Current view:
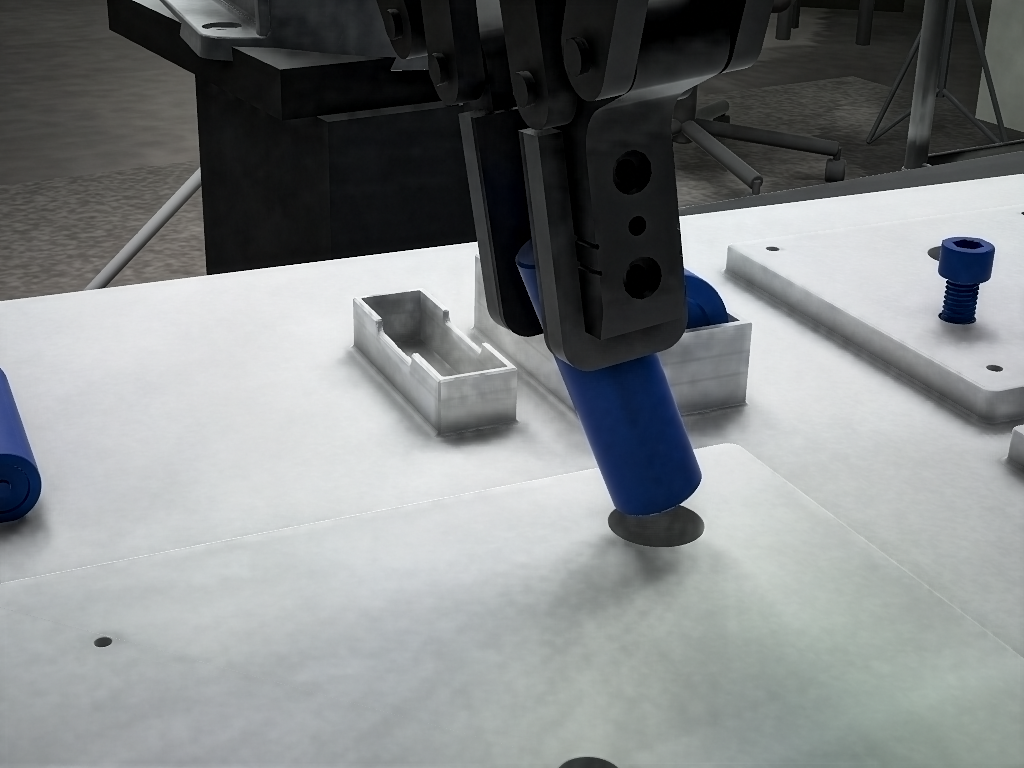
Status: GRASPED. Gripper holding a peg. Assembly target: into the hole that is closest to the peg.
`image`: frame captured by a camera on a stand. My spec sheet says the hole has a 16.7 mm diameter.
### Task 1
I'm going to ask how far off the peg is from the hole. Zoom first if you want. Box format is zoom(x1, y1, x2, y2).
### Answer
zoom(470, 320, 780, 630)
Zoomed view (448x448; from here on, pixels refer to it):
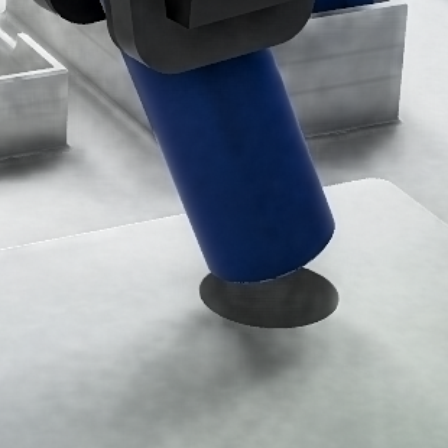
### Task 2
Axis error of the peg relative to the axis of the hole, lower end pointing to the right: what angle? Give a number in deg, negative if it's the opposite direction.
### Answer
21
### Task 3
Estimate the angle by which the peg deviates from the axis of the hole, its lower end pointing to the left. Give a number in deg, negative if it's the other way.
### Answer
-21
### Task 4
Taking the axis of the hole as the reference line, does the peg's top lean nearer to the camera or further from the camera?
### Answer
nearer
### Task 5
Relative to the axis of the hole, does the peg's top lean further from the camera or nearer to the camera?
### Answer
nearer
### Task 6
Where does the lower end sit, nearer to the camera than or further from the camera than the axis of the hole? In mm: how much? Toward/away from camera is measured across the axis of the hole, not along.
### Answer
3.0 mm nearer
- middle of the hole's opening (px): (269, 293)
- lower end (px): (271, 245)
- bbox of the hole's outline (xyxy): [200, 260, 338, 327]
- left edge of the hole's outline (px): (199, 287)
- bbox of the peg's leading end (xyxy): [207, 205, 336, 286]
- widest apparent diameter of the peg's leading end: 134 px
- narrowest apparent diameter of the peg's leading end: 69 px
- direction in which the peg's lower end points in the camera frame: [0.35, 0.83, 0.43]
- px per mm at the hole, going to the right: 8.3
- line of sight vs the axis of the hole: 62°
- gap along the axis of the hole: 8.1 mm
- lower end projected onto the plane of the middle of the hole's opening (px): (267, 304)
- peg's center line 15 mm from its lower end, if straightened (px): (279, 130)
